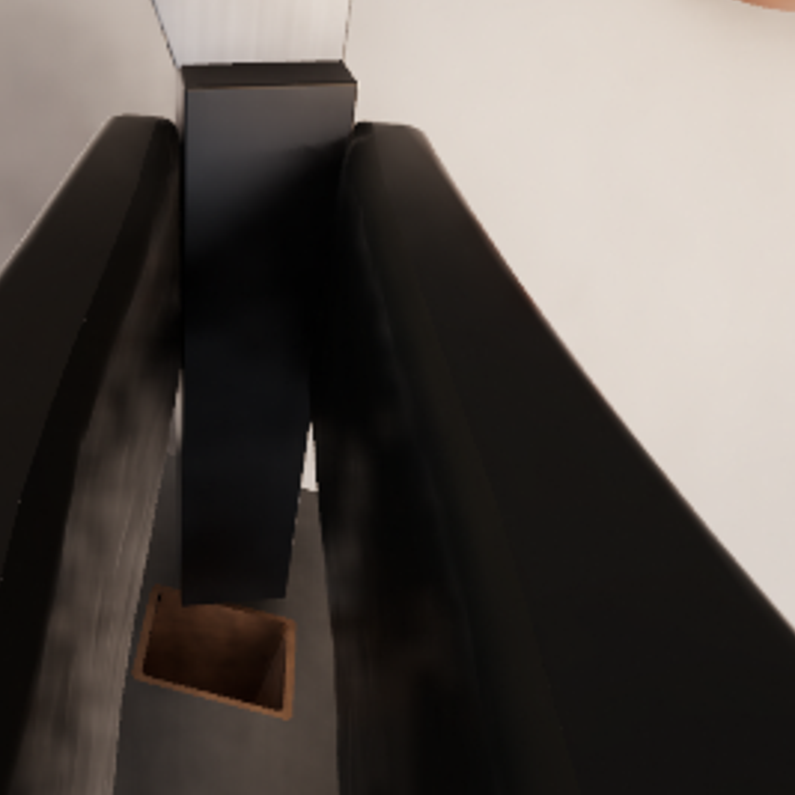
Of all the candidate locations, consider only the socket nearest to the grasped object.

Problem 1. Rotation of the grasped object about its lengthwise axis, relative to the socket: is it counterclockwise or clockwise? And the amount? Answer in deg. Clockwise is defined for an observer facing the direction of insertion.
counterclockwise, 15°
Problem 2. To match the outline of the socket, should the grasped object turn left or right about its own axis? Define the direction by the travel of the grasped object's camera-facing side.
left
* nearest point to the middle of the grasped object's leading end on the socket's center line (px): [221, 639]
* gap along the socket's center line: 2 mm
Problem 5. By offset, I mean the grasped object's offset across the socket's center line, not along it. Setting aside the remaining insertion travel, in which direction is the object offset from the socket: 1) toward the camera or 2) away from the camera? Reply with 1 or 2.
2
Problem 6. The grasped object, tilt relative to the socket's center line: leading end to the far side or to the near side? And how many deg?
far side, 6°
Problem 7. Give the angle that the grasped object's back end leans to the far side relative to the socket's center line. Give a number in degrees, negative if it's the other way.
-6
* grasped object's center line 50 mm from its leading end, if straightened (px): [358, 205]
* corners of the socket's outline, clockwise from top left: [159, 589], [288, 623], [283, 712], [140, 674]
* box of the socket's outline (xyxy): [140, 589, 288, 712]
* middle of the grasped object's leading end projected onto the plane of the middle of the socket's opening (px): [226, 584]
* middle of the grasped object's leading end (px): [229, 575]
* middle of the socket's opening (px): [218, 647]
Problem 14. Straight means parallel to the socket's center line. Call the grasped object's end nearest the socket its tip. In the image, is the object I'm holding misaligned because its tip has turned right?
Yes
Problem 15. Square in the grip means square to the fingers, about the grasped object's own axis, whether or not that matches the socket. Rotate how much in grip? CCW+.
-10°
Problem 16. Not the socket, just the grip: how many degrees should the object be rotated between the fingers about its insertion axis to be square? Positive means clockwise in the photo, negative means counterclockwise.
10°
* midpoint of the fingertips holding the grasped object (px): [259, 199]
